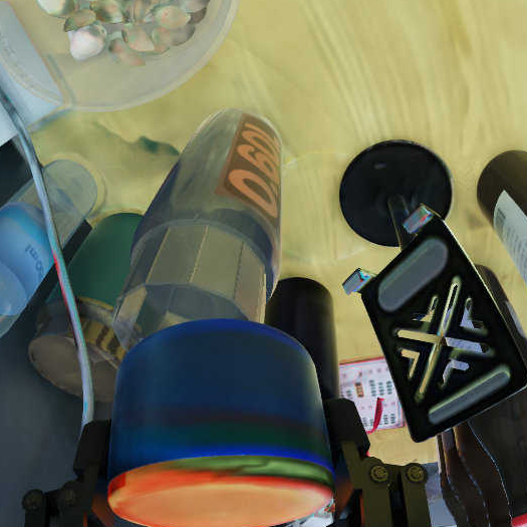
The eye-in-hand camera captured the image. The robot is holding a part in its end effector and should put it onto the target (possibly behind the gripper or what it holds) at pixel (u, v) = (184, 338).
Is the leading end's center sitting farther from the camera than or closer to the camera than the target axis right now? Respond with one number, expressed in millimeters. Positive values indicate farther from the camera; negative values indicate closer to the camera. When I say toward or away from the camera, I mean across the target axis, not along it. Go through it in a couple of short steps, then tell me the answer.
Leading end at (216, 386), target at (184, 338)
Gap along the axis ≈ 20.6 mm
Pushed straight on, it lands at (224, 336)
Its miss has a component of 10.1 px closer to the camera
Scale that way ≈ 1.74 px/mm
Offset = 10.1 / 1.74 = 5.8 mm
So: -5.8
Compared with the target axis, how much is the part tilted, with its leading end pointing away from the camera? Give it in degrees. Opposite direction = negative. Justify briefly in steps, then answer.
Leading end at (216, 386)
30 mm back along its center line: (220, 476)
If it were straight, that would be at (200, 476)
The difference has a component of 1.9 px closer to the camera
At about 1.09 px/mm, that's 1.9 / 1.09 = 1.7 mm
Its back end leans asin(1.7 / 30) = 3° that way, so its leading end points farther from the camera
So: 3
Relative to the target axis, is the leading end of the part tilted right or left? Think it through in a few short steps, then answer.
Leading end at (216, 386)
30 mm back along its center line: (220, 476)
If it were straight, that would be at (200, 476)
The difference has a component of 19.5 px right
At about 3.58 px/mm, that's 19.5 / 3.58 = 5.4 mm
Its back end leans asin(5.4 / 30) = 10° that way, so its leading end points left
So: Left
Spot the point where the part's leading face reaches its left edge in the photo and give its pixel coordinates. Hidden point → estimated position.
(116, 379)
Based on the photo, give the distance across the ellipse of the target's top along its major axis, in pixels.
154 px
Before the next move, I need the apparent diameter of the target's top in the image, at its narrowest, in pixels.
95 px
